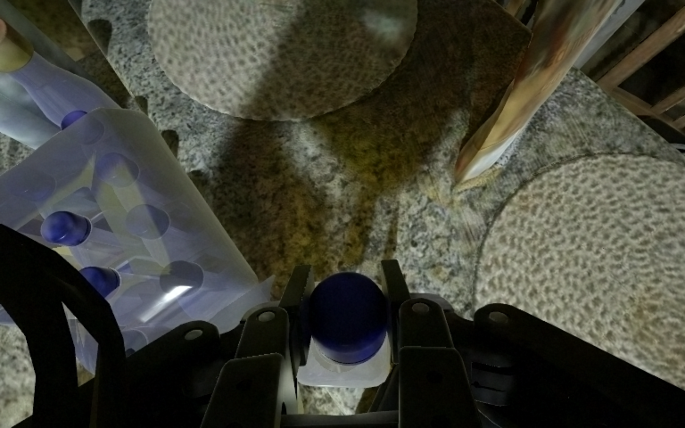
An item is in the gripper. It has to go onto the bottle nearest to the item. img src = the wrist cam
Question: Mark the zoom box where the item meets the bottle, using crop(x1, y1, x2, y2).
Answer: crop(260, 220, 450, 410)
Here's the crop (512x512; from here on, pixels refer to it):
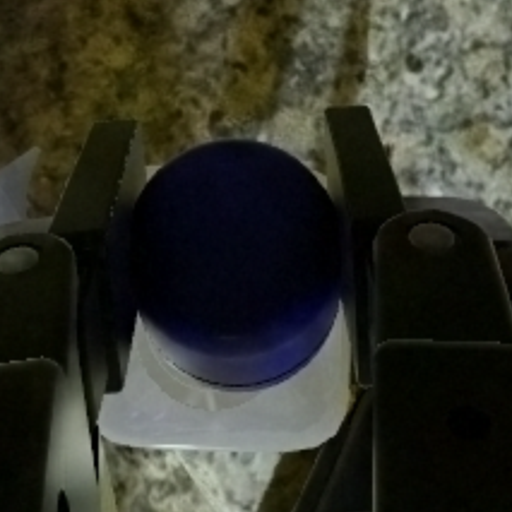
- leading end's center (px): x=239, y=282
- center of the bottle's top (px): x=212, y=322
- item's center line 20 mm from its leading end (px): x=229, y=230
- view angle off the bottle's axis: 7°
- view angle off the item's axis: 19°
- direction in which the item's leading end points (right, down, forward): [0.08, 0.64, 0.77]
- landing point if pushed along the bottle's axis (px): x=238, y=276
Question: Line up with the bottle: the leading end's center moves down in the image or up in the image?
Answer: down
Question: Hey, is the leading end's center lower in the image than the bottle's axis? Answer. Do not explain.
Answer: no
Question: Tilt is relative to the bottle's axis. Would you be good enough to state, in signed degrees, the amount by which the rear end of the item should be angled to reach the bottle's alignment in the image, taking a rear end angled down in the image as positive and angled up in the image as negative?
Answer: +23°
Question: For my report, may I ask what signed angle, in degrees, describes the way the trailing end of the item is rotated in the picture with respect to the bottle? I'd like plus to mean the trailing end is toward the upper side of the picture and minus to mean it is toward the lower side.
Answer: +23°
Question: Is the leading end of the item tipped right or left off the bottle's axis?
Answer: right
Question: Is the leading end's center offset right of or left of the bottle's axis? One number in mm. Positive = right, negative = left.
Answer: 4.3
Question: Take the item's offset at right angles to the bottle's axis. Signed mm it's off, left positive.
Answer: -4.3 mm
